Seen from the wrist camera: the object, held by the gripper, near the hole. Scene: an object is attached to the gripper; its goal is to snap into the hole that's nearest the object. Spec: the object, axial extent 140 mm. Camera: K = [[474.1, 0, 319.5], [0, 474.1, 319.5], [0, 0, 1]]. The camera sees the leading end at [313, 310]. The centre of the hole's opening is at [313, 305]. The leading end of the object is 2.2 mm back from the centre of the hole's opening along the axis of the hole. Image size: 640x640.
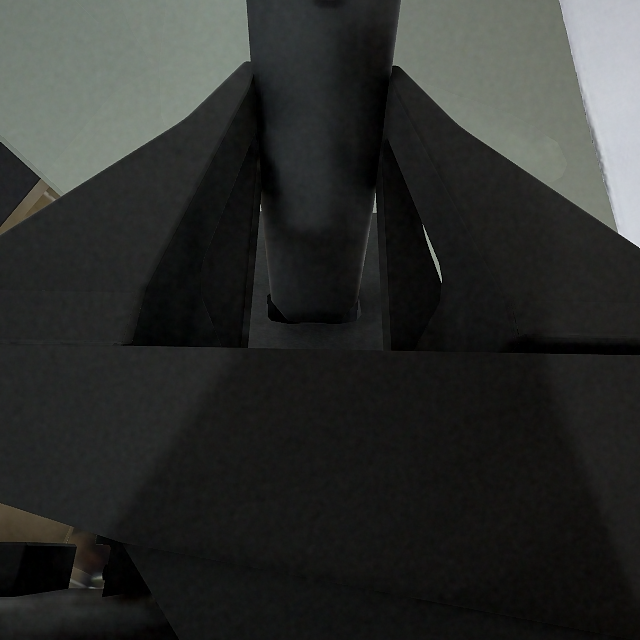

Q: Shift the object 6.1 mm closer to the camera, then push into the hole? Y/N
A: No. That move goes the wrong way. Tilt the object's back end 11° farther from the camera, pivoting on its leading end. Move the object 6.1 mm farther from the camera. Then push it straight in.
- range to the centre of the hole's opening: 15.0 cm
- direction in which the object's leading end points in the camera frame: [-0.03, 0.68, 0.74]
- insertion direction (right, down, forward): [-0.02, 0.80, 0.60]
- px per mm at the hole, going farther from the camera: 1.8
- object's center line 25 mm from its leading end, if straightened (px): [315, 235]
